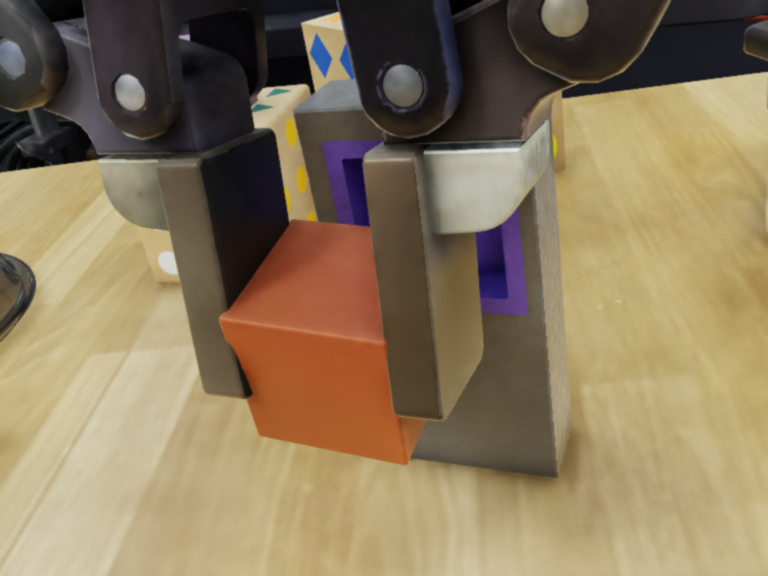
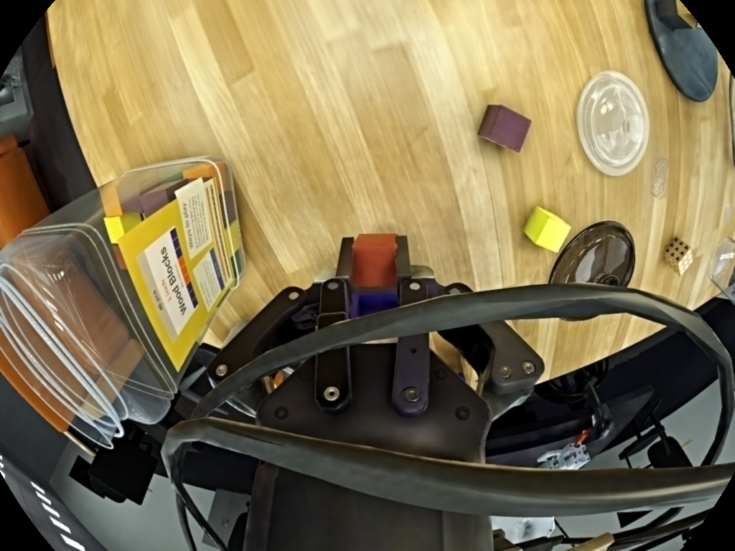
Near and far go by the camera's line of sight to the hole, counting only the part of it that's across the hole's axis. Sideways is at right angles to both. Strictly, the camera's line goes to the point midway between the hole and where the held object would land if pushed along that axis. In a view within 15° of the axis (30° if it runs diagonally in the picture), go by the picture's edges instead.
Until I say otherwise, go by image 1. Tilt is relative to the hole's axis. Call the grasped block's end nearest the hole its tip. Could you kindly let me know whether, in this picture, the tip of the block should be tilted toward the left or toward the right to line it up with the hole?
The tip should be tilted toward the right.
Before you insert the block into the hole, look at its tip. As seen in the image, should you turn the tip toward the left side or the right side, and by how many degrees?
The right side, 5 degrees
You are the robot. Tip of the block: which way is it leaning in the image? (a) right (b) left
b
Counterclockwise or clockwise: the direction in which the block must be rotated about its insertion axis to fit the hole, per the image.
counterclockwise
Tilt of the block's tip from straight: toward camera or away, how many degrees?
Toward, 6°
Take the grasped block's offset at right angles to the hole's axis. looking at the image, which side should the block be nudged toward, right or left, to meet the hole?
right
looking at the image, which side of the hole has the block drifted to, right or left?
left
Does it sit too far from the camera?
No.
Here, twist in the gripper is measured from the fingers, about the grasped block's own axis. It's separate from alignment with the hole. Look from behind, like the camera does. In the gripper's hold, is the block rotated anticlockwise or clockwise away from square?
It's rotated clockwise by 5 degrees.
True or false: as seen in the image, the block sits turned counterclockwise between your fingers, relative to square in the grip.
False
